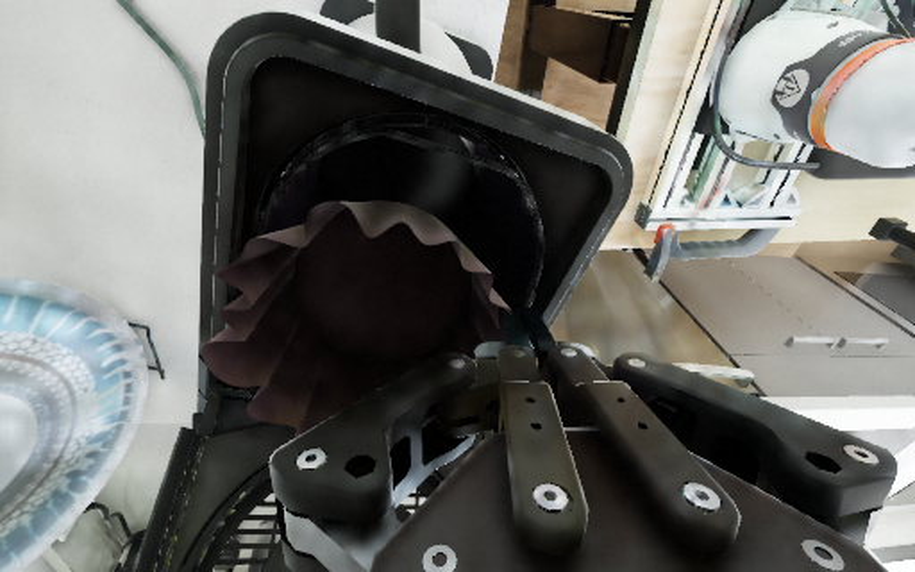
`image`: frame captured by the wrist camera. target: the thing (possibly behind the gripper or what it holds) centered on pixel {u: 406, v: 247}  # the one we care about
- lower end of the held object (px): [385, 287]
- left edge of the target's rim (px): [268, 252]
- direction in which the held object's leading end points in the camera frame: [-0.11, -0.41, 0.91]
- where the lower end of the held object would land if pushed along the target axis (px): [384, 275]
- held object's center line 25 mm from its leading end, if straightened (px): [385, 319]
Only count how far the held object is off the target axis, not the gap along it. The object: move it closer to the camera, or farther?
Closer
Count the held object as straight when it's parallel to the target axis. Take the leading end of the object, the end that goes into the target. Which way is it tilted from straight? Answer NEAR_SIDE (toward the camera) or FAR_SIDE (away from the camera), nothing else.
FAR_SIDE
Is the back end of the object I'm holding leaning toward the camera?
Yes.
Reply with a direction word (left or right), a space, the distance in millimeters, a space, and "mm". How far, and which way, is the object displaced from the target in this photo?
left 12.1 mm
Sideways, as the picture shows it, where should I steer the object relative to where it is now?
Further right
